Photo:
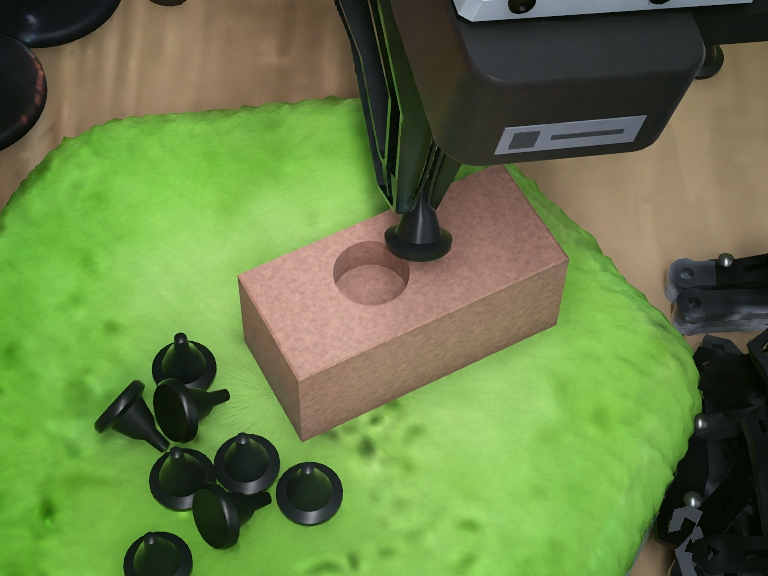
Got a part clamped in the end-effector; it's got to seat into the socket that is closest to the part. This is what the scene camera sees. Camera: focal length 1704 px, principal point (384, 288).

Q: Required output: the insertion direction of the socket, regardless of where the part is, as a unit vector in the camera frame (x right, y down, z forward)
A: [-0.01, 0.53, 0.85]
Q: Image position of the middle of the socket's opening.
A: (371, 272)
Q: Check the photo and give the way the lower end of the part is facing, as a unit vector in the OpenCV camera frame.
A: [-0.05, 0.87, 0.50]
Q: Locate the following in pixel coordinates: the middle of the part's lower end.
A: (417, 247)
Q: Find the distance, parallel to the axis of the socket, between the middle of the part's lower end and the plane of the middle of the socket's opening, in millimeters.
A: 6.7 mm
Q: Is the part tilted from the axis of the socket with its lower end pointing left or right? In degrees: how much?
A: left, 1°
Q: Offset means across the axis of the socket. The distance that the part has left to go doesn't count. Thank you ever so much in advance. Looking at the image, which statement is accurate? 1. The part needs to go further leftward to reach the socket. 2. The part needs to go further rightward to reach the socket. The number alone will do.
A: 1
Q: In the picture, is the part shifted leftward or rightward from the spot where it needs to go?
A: It's shifted rightward.
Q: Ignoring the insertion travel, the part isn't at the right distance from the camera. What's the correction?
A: Bring it closer to the camera.
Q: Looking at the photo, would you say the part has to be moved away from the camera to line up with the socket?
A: No
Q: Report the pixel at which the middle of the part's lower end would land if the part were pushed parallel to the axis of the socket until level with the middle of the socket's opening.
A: (416, 262)
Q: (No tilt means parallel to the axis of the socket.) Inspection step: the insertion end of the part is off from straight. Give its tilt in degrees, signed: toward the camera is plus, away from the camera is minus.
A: 28°
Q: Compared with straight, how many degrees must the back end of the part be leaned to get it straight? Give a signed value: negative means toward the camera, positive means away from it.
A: -28°
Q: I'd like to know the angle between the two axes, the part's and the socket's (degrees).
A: 28°
